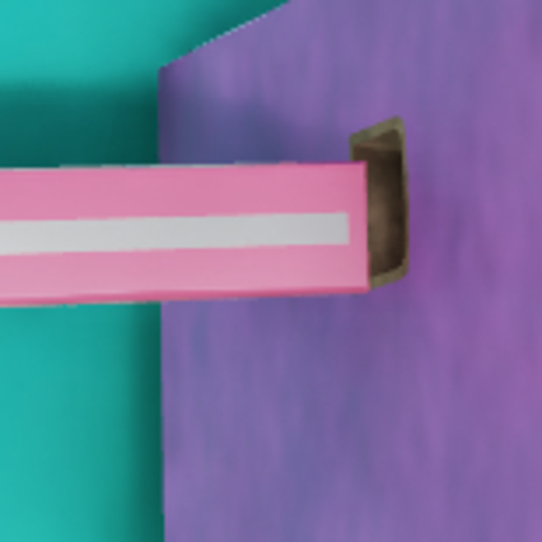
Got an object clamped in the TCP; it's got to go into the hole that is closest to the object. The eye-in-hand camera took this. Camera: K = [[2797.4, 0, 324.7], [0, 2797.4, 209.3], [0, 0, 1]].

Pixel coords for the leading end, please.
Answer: (356, 227)
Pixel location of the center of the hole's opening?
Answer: (379, 204)
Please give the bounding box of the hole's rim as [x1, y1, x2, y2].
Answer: [352, 125, 406, 282]
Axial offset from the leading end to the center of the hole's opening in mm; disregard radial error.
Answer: 5 mm
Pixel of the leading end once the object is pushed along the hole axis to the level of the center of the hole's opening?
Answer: (408, 233)
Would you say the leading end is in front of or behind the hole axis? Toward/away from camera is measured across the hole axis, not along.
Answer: In front
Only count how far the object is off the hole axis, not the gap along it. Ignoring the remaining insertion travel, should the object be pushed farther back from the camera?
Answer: Yes.
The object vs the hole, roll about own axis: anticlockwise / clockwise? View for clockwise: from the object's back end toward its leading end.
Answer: Clockwise
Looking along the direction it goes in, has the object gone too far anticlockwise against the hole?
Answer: No
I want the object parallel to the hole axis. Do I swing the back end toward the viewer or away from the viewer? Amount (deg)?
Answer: Toward, 10 degrees
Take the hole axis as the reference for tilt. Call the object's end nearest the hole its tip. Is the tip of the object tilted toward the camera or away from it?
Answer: toward
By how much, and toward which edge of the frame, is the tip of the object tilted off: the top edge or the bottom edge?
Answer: 8° toward the top edge
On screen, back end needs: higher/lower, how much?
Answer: Higher, 8°
